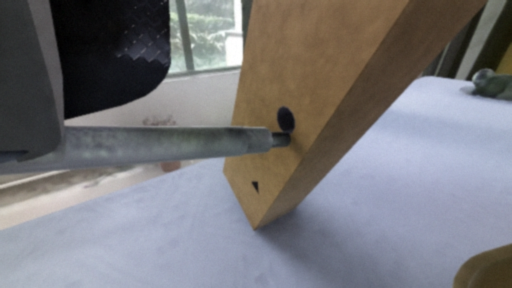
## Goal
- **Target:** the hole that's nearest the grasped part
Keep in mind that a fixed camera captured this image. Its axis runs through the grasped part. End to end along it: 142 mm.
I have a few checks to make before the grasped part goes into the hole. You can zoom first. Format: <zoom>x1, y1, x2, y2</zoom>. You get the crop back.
<zoom>210, 70, 330, 190</zoom>
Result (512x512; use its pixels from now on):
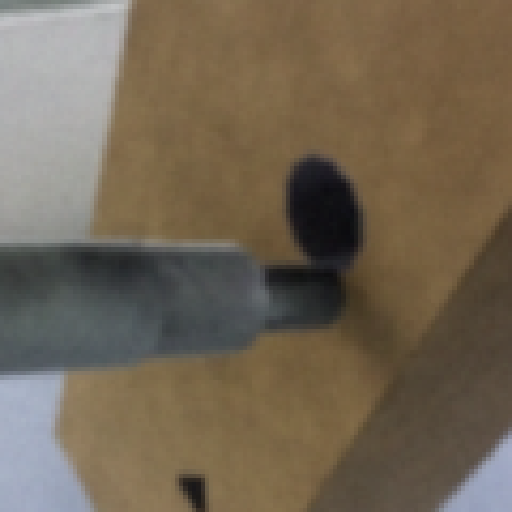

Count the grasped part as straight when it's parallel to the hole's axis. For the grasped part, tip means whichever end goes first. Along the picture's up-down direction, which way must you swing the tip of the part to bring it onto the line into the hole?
Upward

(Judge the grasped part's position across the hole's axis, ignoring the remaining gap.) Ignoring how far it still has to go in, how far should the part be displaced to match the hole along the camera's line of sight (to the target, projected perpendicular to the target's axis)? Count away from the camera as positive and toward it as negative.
-1.8 mm

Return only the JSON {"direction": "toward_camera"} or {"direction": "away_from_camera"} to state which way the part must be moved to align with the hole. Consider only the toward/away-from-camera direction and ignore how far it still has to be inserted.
{"direction": "toward_camera"}

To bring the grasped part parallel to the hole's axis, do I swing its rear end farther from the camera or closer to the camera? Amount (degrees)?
Farther, 11°

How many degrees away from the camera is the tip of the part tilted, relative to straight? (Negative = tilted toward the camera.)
11°
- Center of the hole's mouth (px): (322, 215)
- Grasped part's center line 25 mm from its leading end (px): (77, 303)
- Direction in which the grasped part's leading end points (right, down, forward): [0.80, -0.03, 0.60]
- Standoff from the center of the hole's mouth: 1.5 mm
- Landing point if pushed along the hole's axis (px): (334, 291)
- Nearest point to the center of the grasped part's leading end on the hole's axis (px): (309, 219)
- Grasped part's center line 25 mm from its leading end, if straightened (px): (69, 383)
